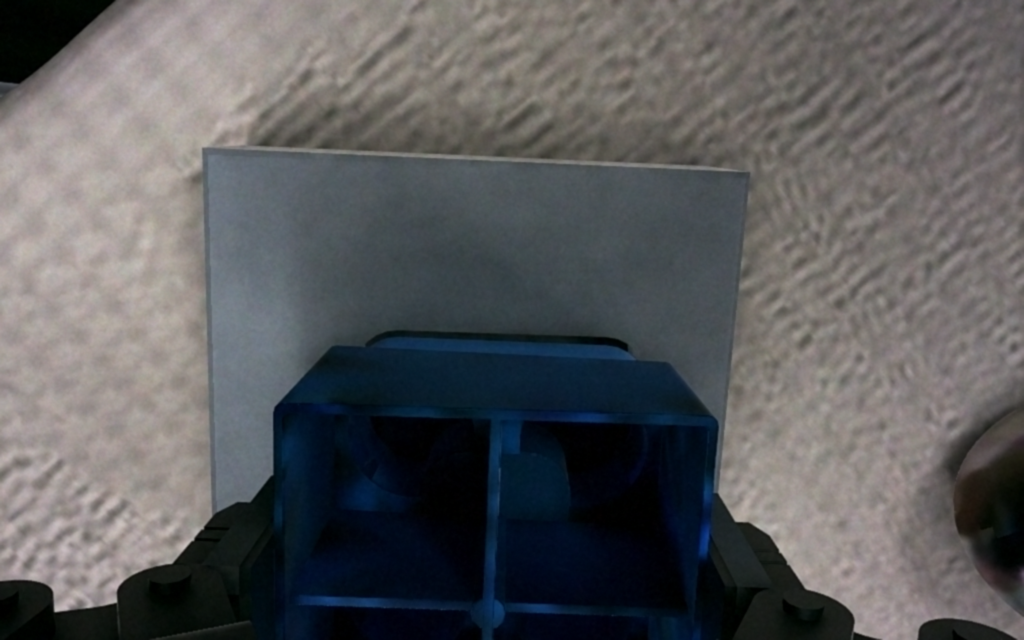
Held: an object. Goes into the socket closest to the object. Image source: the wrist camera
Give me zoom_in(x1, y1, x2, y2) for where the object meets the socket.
zoom_in(320, 60, 900, 640)
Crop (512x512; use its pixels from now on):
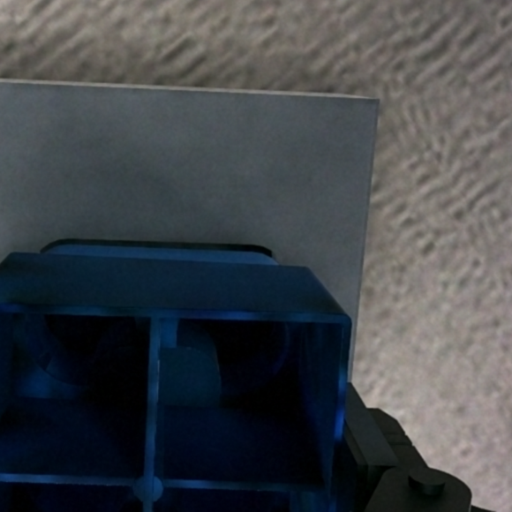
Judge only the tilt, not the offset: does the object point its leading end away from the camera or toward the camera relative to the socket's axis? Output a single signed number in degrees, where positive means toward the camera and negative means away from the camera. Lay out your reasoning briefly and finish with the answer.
Leading end at x=156, y=373
50 mm back along its center line: x=149, y=474
If it were straight, that would be at x=166, y=485
The difference has a component of 12.5 px toward the camera
At about 5.24 px/mm, that's 12.5 / 5.24 = 2.4 mm
Its back end leans asin(2.4 / 50) = 3° that way, so its leading end points away from the camera
So: -3
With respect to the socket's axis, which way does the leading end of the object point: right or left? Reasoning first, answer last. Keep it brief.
Leading end at x=156, y=373
50 mm back along its center line: x=149, y=474
If it were straight, that would be at x=166, y=485
The difference has a component of 15.7 px left
At about 5.77 px/mm, that's 15.7 / 5.77 = 2.7 mm
Its back end leans asin(2.7 / 50) = 3° that way, so its leading end points right
So: right
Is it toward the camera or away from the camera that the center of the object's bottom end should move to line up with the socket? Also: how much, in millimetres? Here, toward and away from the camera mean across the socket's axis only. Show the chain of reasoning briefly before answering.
Leading end at x=156, y=373, socket at x=155, y=365
Gap along the axis ≈ 3.9 mm
Pushed straight in, it lands at x=155, y=367
Its miss has a component of 1.4 px away from the camera
Scale that way ≈ 3.89 px/mm
Offset = 1.4 / 3.89 = 0.4 mm
So: toward, 0.4 mm
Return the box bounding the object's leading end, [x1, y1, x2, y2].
[29, 242, 289, 497]
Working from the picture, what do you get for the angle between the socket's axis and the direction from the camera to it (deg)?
22°
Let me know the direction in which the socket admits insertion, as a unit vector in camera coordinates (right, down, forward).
[-0.05, -0.21, 0.98]
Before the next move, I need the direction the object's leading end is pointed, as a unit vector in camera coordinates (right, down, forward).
[0.01, -0.17, 0.99]
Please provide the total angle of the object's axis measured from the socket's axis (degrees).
4°
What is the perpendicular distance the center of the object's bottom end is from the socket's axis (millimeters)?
0.4 mm
